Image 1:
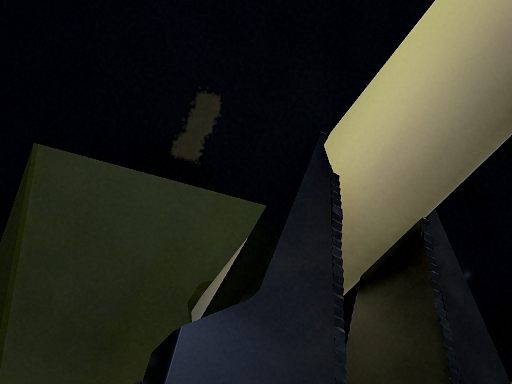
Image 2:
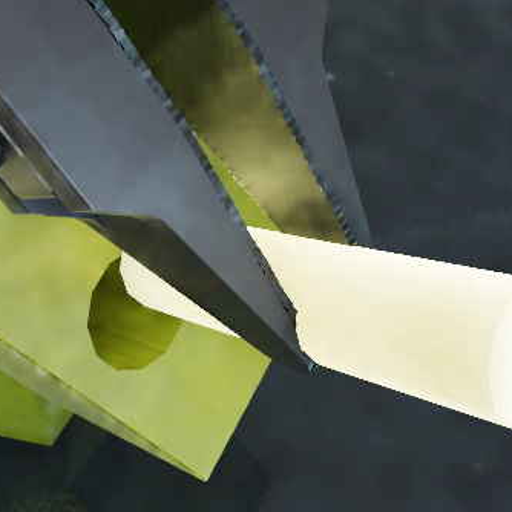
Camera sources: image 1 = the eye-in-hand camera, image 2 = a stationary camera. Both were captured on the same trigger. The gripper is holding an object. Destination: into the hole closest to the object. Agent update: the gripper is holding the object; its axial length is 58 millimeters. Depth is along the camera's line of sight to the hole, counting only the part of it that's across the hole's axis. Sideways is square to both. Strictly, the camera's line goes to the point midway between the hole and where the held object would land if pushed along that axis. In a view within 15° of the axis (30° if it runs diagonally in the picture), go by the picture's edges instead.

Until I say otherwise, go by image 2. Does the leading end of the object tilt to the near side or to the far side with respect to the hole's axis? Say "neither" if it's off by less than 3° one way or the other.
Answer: Far side

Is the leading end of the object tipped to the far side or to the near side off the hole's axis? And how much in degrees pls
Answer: Far side, 5.5°

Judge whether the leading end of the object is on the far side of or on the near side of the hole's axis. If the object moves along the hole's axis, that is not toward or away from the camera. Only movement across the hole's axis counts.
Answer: Near side

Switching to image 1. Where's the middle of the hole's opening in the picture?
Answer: [242, 324]

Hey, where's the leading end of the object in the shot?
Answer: [234, 330]

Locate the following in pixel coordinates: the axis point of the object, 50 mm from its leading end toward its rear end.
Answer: [478, 62]

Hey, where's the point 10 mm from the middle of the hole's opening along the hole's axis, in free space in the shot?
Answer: [270, 285]

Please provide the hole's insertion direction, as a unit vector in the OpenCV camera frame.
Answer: [-0.45, 0.72, 0.53]

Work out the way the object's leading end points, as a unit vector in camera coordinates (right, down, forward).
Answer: [-0.48, 0.65, 0.59]

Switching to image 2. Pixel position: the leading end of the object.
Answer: [160, 259]

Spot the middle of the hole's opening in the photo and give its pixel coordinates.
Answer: [138, 309]

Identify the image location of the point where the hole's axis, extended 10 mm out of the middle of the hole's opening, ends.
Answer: [183, 324]

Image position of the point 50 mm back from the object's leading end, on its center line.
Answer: [458, 336]

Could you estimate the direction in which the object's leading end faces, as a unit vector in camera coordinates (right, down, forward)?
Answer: [-0.59, -0.11, 0.80]

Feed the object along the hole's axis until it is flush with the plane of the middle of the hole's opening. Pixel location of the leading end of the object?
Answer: [129, 250]

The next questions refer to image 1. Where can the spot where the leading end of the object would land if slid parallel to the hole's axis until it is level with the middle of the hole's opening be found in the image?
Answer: [214, 358]
